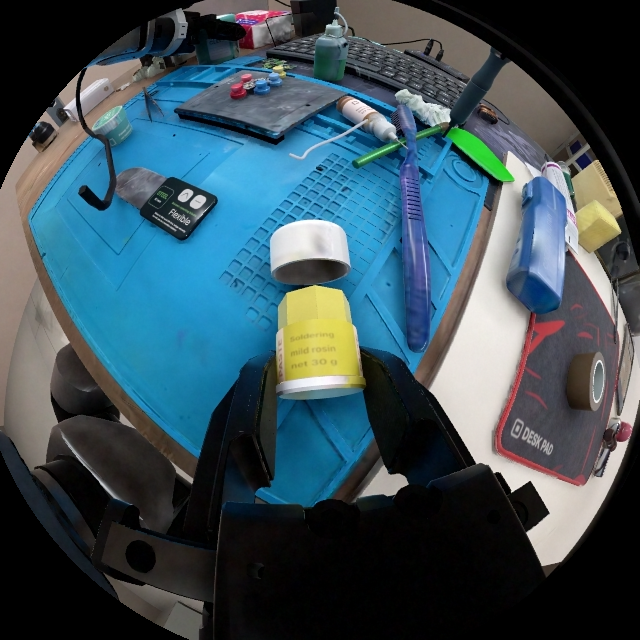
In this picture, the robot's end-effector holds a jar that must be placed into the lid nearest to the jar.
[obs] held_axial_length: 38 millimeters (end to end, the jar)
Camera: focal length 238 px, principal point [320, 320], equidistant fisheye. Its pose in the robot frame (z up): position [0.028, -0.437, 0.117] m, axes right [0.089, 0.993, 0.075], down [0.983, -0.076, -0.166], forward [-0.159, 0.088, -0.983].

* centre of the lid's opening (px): [311, 273]
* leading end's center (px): [313, 304]
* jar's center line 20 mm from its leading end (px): [317, 349]
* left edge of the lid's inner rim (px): [274, 277]
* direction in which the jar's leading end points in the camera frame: [-0.09, -0.91, 0.41]
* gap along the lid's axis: 13.3 mm
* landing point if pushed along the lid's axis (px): [311, 275]
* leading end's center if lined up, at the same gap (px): [313, 303]

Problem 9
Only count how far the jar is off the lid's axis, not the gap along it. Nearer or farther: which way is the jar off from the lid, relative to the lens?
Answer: Farther

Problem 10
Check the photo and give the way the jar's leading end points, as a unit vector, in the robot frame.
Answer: [-0.97, 0.02, -0.26]

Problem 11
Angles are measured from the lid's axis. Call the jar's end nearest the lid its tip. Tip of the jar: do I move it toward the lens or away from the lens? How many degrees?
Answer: Toward the lens, 16°

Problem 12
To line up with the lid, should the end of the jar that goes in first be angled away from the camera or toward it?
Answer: toward

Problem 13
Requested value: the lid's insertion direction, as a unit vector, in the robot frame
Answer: [-1.00, 0.00, 0.02]

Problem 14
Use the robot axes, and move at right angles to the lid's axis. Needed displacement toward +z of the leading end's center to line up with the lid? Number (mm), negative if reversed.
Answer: 2.3
